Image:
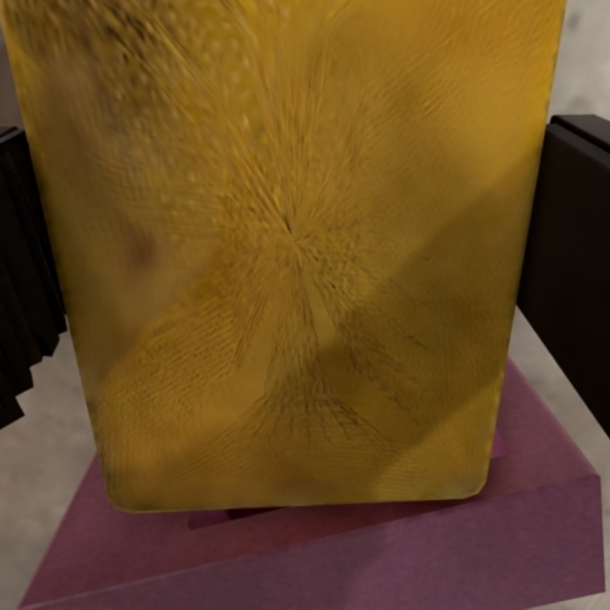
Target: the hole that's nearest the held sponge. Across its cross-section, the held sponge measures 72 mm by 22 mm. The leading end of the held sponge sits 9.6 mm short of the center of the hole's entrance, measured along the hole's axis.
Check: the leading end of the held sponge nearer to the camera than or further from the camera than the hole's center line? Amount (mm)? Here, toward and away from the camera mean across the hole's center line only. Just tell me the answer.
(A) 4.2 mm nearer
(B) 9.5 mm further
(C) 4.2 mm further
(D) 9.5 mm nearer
D
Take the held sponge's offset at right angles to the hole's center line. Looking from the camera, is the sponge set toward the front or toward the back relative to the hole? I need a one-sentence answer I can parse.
It is set toward the front.
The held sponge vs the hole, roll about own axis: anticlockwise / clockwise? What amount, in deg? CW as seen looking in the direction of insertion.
Anticlockwise, 1°
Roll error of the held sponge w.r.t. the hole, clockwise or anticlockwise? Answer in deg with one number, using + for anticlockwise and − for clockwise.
1
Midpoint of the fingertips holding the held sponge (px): [292, 214]
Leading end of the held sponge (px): [298, 468]
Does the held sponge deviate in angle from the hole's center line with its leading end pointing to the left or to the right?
Left
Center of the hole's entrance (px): [339, 456]
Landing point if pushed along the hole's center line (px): [311, 500]
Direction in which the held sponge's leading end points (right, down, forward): [0.01, 0.92, 0.40]
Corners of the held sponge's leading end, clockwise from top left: [144, 440], [447, 429], [480, 501], [114, 517]
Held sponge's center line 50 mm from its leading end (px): [293, 239]
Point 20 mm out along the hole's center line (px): [317, 389]
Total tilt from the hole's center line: 15°
